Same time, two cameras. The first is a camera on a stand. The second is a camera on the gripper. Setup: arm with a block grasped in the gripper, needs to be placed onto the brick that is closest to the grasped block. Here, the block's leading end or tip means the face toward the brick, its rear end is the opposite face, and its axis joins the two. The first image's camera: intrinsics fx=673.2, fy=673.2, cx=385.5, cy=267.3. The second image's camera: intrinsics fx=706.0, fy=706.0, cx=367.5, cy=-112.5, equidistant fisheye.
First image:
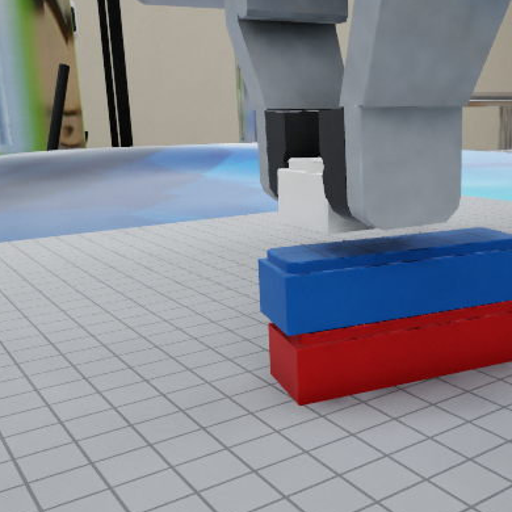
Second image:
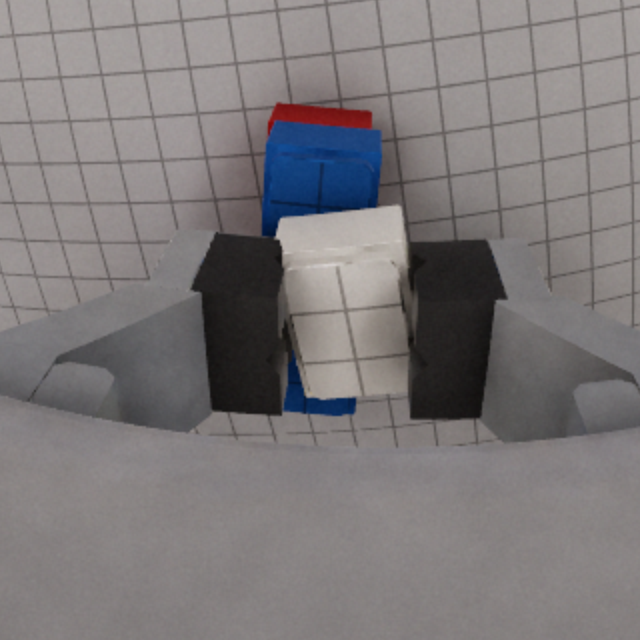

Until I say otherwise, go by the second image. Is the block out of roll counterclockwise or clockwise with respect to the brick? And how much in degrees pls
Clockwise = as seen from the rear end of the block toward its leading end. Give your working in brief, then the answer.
Across its leading end, its midline runs from (295, 291) to (411, 279)
Matched to the brick, that would run from (294, 280) to (411, 289)
So it's rolled about 13° counterclockwise
Answer: Counterclockwise, 13°
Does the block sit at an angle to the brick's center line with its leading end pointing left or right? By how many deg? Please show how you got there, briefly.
Leading end at (353, 286)
10 mm back along its center line: (351, 328)
If it were straight, that would be at (351, 327)
The difference has a component of 0.5 px right
At about 8.23 px/mm, that's 0.5 / 8.23 = 0.1 mm
Its rear end leans asin(0.1 / 10) = 1° that way, so its leading end points left
Answer: Left, 1°
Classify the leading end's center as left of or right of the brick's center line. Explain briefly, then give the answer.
Leading end at (353, 286), brick at (311, 302)
Gap along the axis ≈ 3.2 mm
Pushed straight on, it lands at (353, 274)
Its miss has a component of 38.8 px right
Scale that way ≈ 7.17 px/mm
Offset = 38.8 / 7.17 = 5.4 mm
Answer: Right
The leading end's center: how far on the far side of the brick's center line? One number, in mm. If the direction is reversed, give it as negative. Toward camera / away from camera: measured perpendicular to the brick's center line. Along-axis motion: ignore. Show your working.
The second image: leading end at (353, 286), brick at (311, 302)
The first image: leading end at (357, 222), brick at (398, 241)
Let g be the gap along the axis, d the offset away from the second image's camera, and s the offset to the right in the second image
s ≈ 5.4 mm
In the second image it looks -3.2 mm out along the axis: 0.56 g + 0.83 d - 0.04 s = -3.2
In the first image it looks 3.6 mm out along the axis: 0.98 g + 0.08 d + 0.17 s = 3.6
Solving: g = 3.2 mm, d = -5.8 mm
Answer: -5.8
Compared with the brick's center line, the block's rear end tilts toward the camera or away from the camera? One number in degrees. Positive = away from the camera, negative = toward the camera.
+1
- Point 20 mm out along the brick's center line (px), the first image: (398, 128)
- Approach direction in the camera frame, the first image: [0.01, 0.97, 0.23]
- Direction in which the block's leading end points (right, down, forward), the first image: [-0.01, 0.98, 0.21]
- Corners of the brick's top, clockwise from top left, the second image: (269, 154), (375, 164), (349, 419), (259, 410)
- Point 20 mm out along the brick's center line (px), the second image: (298, 389)
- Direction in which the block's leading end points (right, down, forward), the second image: [0.00, -0.02, 1.00]
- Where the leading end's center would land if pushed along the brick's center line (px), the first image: (357, 239)
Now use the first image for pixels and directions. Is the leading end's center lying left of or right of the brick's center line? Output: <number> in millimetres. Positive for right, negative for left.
-7.4
